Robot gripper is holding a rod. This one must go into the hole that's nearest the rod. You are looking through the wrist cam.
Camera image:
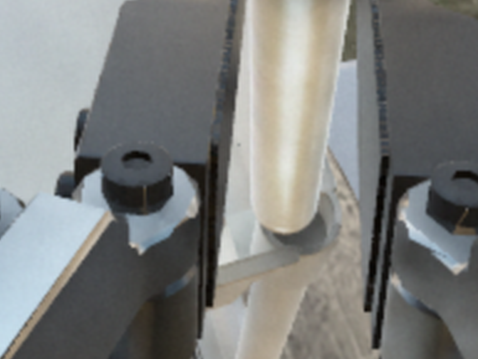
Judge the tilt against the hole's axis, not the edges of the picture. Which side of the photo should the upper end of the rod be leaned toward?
The right.

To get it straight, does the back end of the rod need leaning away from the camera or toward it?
Away from the camera

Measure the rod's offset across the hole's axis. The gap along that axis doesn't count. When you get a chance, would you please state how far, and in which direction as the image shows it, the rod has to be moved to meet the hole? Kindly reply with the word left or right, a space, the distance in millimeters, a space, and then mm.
right 4 mm

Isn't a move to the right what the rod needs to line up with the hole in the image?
Yes

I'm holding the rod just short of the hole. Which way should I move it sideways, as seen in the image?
Right.
